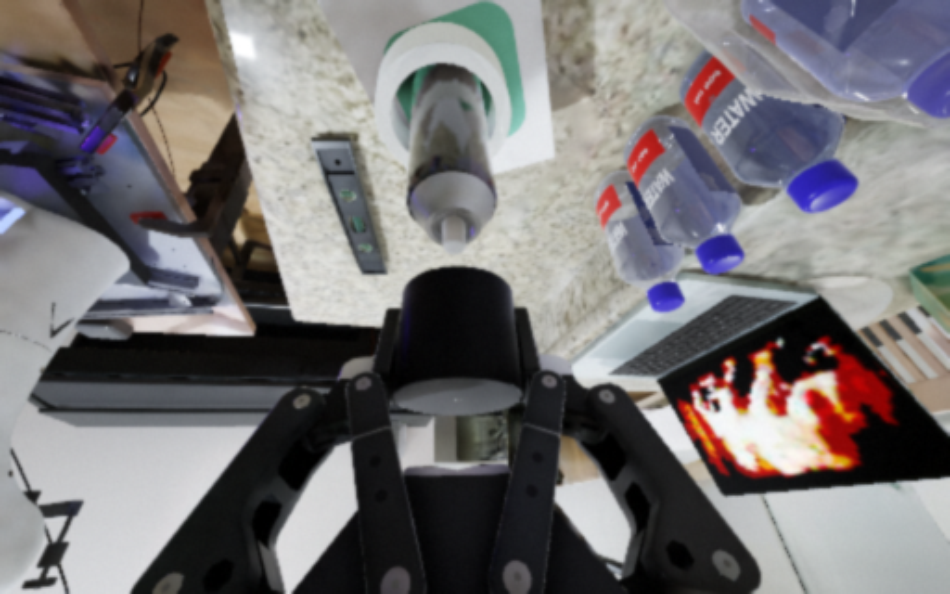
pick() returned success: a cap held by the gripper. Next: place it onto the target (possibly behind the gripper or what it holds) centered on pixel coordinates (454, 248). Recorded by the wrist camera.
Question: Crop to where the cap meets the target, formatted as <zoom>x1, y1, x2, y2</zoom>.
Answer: <zoom>370, 200, 590, 420</zoom>
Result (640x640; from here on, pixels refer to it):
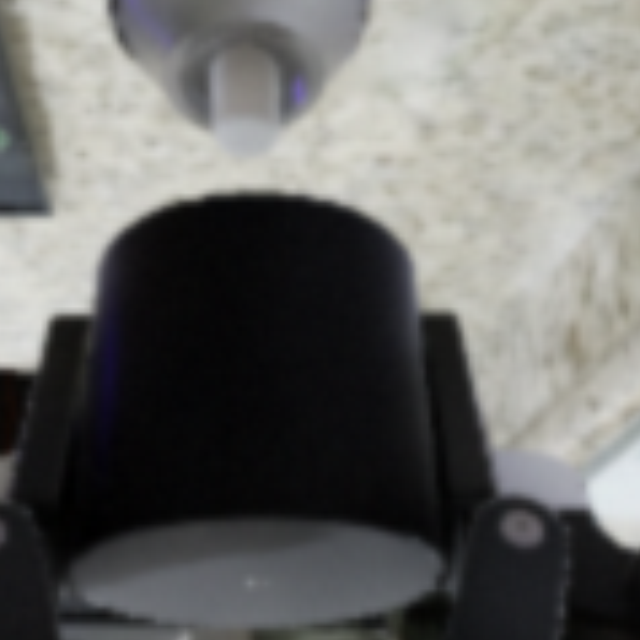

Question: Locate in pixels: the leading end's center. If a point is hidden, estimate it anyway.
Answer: (257, 288)

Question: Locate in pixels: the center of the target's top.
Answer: (246, 139)

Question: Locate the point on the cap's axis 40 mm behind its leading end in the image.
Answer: (258, 531)

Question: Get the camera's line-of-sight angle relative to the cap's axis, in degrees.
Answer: 57.4°

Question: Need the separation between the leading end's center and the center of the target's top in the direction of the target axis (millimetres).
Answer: 30.0 mm

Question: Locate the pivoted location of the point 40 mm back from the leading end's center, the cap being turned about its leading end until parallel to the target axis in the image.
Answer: (267, 530)

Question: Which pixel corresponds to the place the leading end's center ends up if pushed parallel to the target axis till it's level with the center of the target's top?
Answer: (251, 145)

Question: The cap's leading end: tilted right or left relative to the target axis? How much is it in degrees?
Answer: right, 1.9°

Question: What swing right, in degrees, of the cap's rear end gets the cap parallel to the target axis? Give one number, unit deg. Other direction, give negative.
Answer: 1.9

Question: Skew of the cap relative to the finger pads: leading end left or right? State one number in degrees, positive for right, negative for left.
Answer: -0.4

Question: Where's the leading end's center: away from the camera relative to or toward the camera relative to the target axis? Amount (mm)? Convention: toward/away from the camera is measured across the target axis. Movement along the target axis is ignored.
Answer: away, 1.7 mm
